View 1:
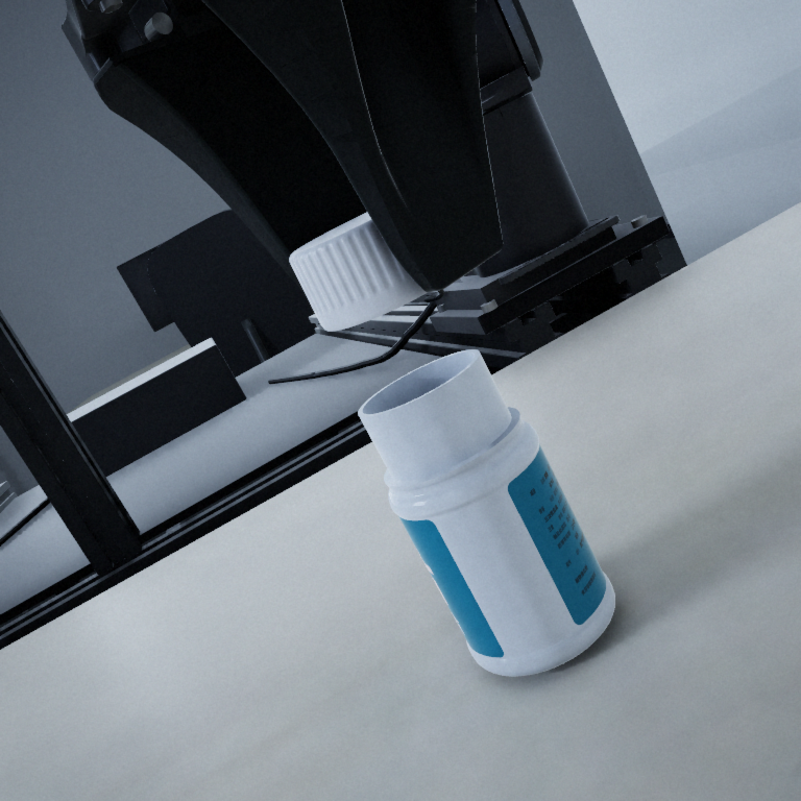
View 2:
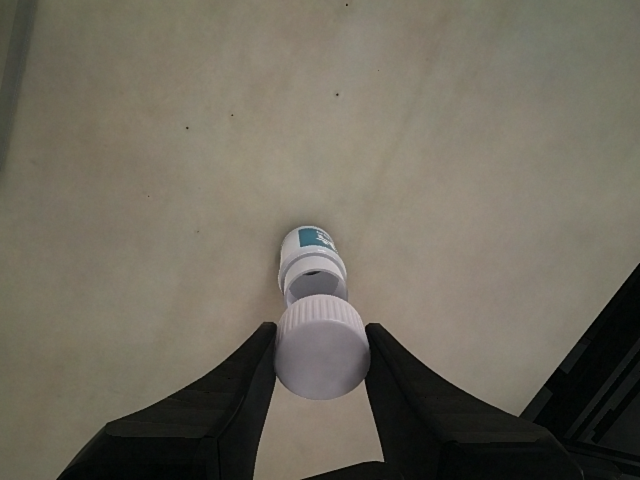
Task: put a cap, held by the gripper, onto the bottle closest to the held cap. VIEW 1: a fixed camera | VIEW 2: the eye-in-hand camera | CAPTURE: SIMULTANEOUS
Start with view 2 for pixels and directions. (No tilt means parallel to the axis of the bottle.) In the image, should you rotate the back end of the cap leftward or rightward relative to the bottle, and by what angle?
Rightward, 4°
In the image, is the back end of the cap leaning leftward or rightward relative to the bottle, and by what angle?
Leftward, 4°
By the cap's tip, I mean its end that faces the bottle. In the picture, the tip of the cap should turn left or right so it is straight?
left
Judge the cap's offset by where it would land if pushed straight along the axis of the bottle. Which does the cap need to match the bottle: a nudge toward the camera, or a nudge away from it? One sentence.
It needs a nudge toward the camera.
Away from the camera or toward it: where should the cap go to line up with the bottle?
Toward it
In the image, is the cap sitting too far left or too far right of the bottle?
Left
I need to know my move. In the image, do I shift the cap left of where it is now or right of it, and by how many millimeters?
Right of it, 1 mm
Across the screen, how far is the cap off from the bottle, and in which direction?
1 mm to the left
